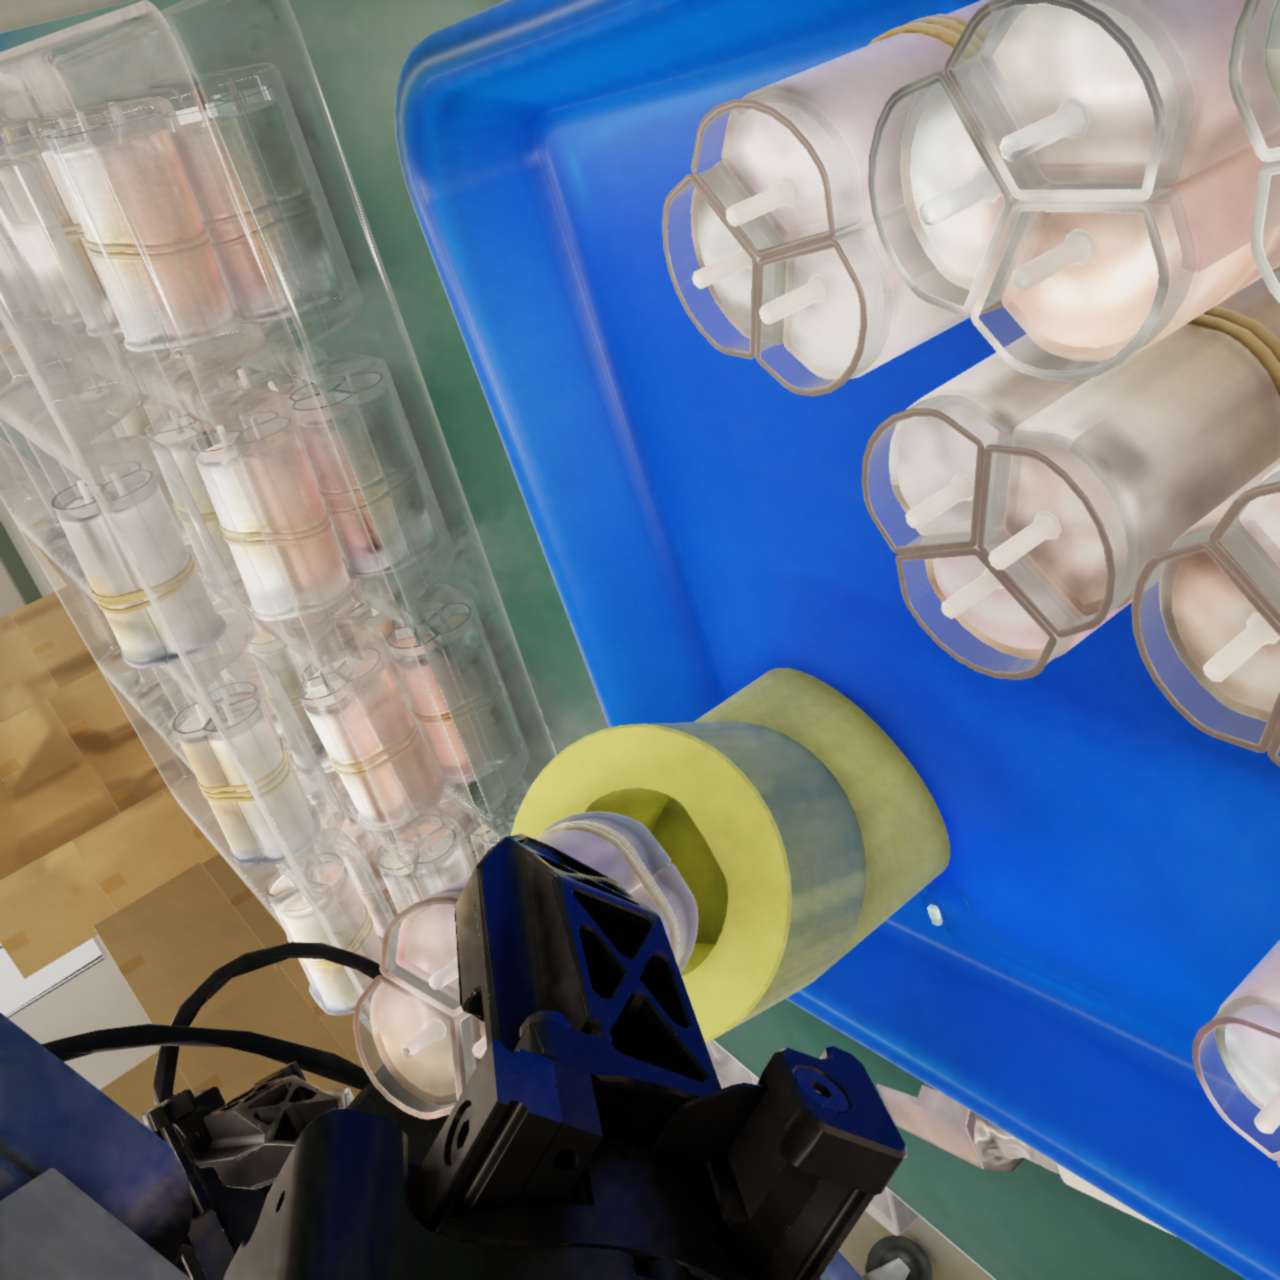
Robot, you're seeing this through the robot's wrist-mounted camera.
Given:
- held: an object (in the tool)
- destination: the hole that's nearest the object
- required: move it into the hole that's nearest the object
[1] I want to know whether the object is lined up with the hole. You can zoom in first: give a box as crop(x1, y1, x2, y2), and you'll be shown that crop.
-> crop(280, 550, 990, 1260)
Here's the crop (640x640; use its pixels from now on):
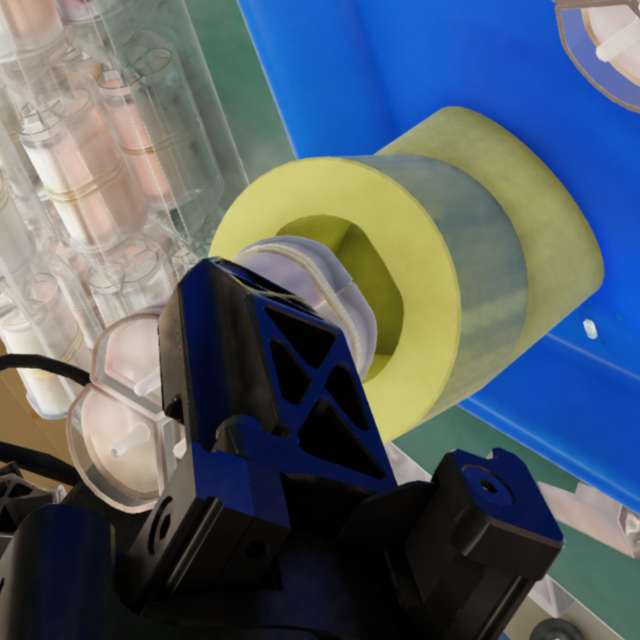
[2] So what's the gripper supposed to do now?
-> Tilt the object's rear end 8.0° toward the top of the picture and 8.0° to the far side, pivoting on its leading end. Shift the object 2 mm toward the top of the picture and 3 mm to the near side. Then guide it straight in.
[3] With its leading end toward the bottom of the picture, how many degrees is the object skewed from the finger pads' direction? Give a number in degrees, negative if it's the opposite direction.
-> 0.4
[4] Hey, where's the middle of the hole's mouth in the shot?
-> [323, 303]
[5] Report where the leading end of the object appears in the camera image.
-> [291, 323]
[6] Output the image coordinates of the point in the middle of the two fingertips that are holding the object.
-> [178, 352]
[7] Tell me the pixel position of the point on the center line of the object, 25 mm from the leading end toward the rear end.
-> [247, 355]
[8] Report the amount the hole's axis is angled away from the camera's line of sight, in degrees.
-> 29.6
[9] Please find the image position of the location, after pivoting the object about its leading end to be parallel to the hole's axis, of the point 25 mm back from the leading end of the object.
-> [227, 342]
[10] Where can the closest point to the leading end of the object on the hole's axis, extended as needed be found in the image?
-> [301, 309]
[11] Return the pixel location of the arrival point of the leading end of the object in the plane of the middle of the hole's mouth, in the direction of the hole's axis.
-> [313, 317]
